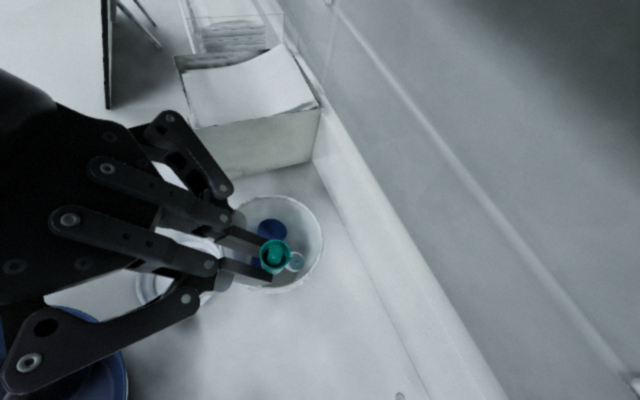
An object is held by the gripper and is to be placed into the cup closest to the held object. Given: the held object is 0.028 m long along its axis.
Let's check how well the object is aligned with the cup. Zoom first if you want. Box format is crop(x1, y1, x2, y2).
crop(60, 70, 390, 400)
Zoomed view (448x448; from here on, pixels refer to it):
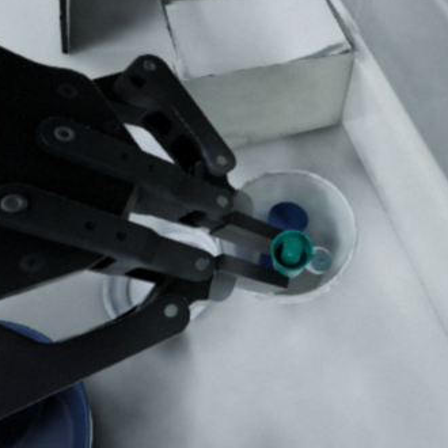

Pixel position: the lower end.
(288, 263)

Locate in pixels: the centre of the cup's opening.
(289, 228)

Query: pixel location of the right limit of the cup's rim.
(353, 225)

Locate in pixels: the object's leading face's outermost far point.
(288, 248)

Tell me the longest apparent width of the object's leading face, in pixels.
31 px

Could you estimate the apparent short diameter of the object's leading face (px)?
29 px

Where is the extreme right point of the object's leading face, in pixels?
(303, 262)

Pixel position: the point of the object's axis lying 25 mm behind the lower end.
(292, 248)

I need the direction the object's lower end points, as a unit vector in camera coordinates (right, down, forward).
[-0.24, 0.49, 0.84]

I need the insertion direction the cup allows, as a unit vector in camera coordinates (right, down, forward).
[-0.16, 0.48, 0.86]

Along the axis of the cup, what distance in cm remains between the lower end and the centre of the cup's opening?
Can't tell exactly at this size: about 2 to 4.3 cm. A closer look would help.

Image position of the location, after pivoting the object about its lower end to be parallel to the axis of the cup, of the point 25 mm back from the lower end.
(288, 249)

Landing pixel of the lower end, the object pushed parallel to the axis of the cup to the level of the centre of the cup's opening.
(289, 277)

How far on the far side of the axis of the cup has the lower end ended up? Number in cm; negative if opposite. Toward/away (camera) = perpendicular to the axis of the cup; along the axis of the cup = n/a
-3.1

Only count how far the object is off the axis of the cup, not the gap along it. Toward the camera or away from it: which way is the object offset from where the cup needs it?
Toward
